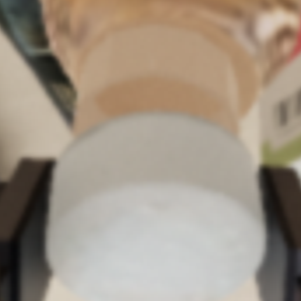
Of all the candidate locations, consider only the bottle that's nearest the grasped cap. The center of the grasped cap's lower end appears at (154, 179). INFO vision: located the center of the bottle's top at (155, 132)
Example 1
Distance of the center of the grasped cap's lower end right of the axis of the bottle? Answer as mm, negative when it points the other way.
+0.5
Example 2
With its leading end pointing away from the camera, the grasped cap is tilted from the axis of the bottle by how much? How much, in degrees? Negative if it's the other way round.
0
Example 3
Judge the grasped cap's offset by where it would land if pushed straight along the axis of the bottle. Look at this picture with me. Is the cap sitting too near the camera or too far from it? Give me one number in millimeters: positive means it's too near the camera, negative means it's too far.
-3.5 mm
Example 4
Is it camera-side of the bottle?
No.
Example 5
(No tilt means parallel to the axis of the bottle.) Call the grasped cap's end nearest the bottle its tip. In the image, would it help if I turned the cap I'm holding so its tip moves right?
Yes
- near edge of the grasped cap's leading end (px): (160, 108)
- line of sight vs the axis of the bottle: 47°
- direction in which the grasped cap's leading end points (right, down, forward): [-0.04, -0.59, 0.81]
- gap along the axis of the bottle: 8.7 mm
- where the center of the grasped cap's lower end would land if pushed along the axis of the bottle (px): (157, 145)
